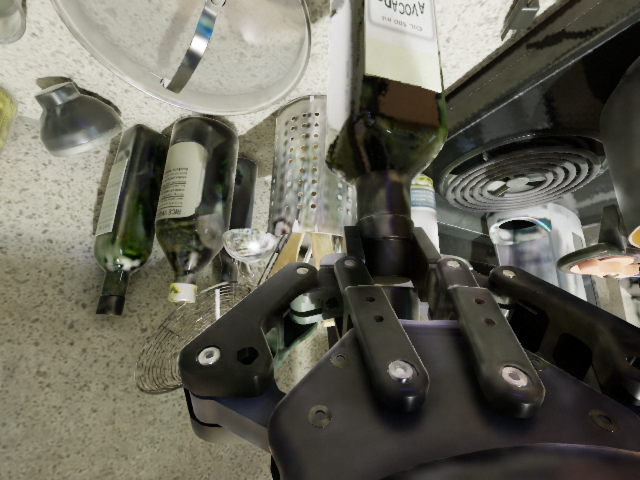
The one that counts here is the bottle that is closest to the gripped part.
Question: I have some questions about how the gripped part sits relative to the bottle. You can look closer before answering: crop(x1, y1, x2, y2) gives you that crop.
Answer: crop(320, 230, 430, 340)
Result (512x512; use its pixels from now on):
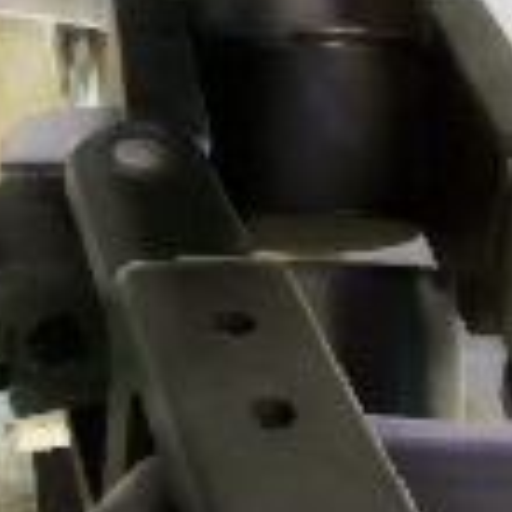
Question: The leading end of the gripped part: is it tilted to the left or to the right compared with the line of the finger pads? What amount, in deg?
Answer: Unclear from this view: probably between 36° left and 11° right. A closer look or another angle would help.
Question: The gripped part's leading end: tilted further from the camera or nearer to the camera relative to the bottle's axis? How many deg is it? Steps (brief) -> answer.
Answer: If it were straight, the gripped part would be seen about 81° from end-on
It's seen about 85° from end-on
Its tail end leans 85 - 81 = 4° further from the camera, so its leading end points nearer to the camera
So: Nearer, 4°
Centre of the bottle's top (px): (306, 235)
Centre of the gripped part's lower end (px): (305, 272)
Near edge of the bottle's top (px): (305, 212)
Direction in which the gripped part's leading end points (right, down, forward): [0.02, -0.97, 0.23]
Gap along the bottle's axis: 4.6 mm
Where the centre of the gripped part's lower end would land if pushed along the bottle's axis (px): (304, 227)
